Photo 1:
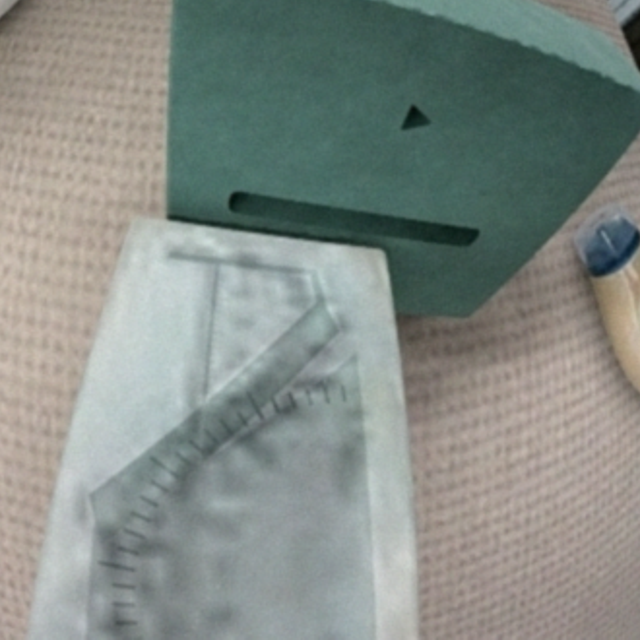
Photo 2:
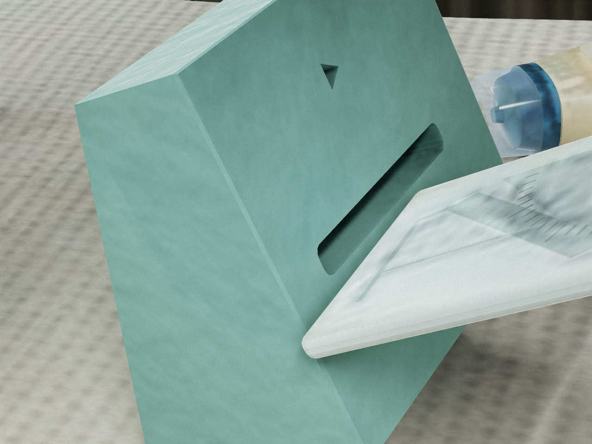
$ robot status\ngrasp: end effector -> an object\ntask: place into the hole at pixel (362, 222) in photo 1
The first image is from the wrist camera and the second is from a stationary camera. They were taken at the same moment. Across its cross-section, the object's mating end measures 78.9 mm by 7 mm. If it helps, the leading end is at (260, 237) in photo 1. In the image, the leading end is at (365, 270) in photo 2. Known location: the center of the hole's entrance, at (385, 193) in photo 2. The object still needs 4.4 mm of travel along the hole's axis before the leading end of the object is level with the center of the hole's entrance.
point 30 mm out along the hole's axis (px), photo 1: (368, 310)
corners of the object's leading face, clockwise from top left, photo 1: (135, 211), (385, 246), (379, 259), (136, 226)
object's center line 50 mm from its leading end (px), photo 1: (245, 391)
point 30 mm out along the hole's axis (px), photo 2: (469, 177)
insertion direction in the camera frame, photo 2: [-0.77, 0.14, 0.63]
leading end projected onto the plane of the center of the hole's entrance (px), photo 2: (353, 272)
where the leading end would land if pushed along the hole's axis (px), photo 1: (261, 226)
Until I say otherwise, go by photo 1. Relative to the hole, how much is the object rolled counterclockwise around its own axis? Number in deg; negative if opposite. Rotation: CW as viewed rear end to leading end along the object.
2
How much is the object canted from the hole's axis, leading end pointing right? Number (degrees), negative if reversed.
-1
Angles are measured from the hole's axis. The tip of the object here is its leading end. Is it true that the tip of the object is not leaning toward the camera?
Yes
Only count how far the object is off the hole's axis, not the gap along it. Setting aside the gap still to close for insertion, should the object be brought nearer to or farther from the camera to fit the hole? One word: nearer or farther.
nearer
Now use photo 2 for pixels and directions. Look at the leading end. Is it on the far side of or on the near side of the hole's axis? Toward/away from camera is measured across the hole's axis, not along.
near side
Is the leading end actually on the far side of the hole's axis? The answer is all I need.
no
